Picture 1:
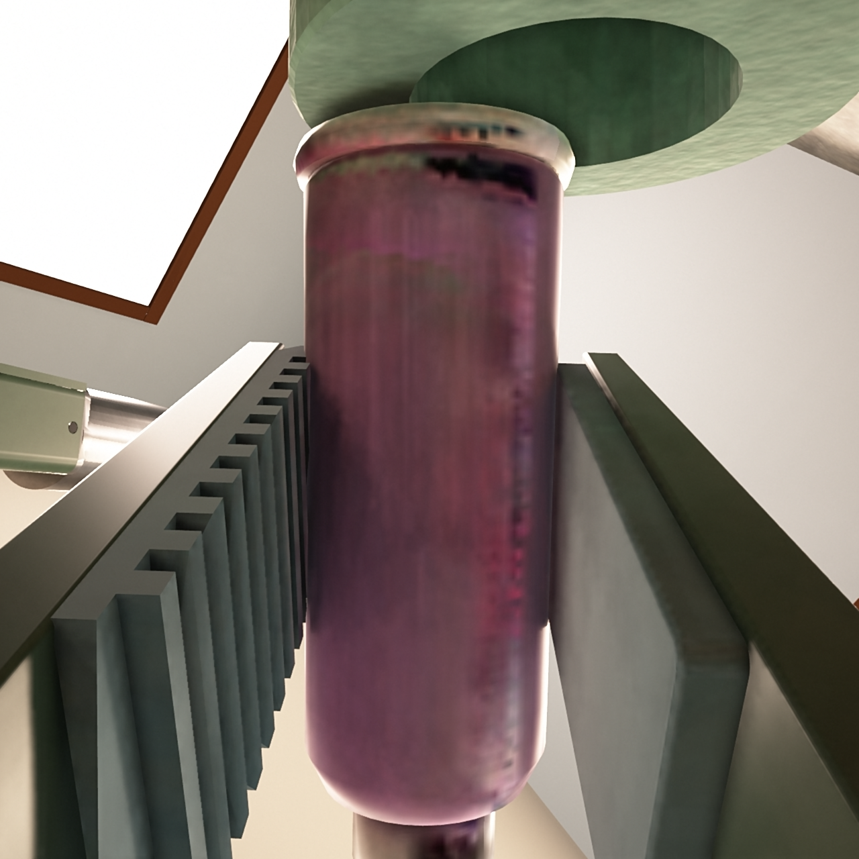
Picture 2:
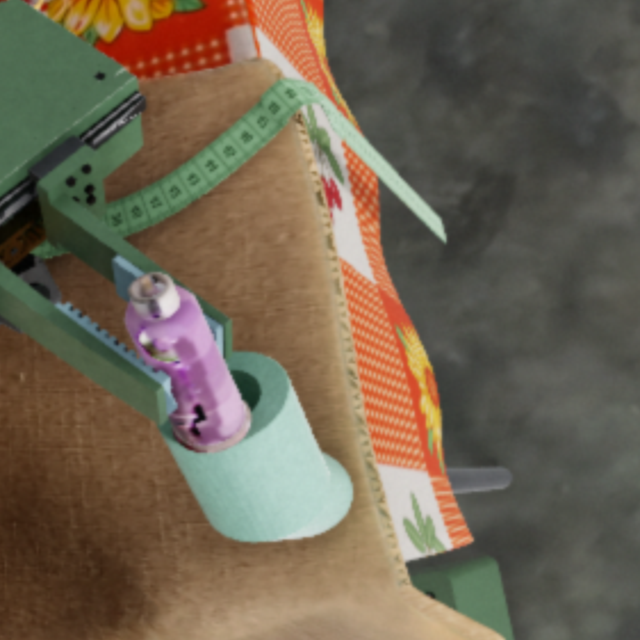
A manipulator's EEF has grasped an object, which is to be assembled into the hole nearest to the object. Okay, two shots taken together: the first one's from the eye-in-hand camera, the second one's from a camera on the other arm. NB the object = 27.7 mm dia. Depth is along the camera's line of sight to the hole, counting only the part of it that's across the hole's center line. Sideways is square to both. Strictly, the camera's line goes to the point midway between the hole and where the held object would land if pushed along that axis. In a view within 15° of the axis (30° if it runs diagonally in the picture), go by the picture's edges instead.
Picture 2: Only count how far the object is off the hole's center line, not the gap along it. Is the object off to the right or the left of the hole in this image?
The left
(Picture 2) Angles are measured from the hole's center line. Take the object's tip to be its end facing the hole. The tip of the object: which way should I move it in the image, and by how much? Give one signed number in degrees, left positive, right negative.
-2°
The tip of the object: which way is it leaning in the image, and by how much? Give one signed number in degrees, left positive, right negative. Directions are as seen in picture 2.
2°
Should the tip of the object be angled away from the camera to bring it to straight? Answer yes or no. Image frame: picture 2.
no
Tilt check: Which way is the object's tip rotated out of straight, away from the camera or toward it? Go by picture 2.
The tip is rotated 2° away from the camera.
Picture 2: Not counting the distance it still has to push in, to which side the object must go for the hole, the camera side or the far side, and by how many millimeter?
To the far side, 13 mm.
